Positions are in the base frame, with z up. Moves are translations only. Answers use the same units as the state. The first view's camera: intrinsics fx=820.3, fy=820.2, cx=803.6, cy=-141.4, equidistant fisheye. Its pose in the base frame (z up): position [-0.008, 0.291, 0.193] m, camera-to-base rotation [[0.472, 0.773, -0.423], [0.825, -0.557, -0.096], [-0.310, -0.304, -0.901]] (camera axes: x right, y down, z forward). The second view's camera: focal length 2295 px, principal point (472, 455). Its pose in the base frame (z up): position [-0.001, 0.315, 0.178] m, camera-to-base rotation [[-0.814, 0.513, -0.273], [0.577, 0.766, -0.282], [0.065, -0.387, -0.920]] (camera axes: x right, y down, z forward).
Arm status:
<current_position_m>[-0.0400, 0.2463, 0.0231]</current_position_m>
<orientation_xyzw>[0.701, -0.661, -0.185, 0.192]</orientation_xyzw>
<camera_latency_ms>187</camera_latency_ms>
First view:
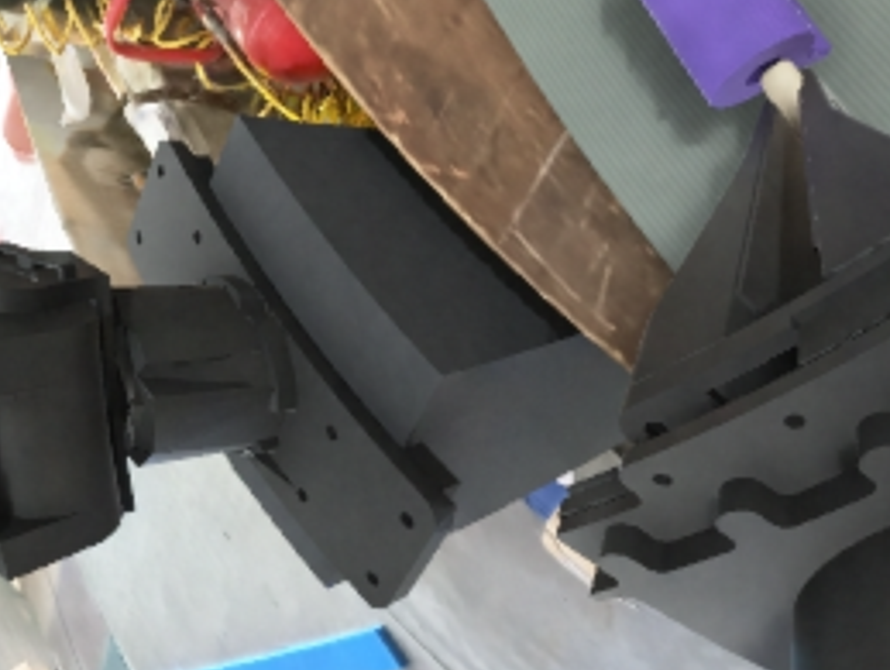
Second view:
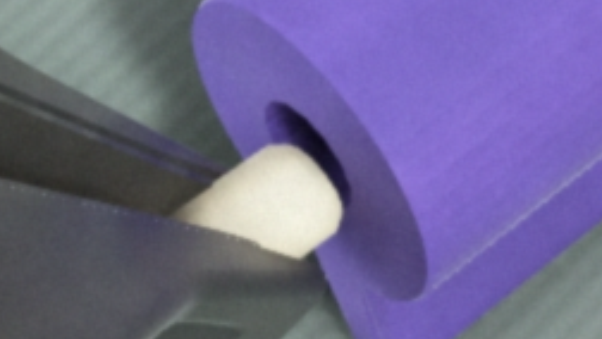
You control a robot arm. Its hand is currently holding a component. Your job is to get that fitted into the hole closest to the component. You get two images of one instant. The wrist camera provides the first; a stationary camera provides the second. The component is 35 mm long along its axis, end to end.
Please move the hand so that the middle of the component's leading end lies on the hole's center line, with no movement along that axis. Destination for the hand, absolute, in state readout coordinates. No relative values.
[-0.0398, 0.2445, 0.0234]

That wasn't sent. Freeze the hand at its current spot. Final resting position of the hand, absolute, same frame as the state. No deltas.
[-0.0400, 0.2463, 0.0231]
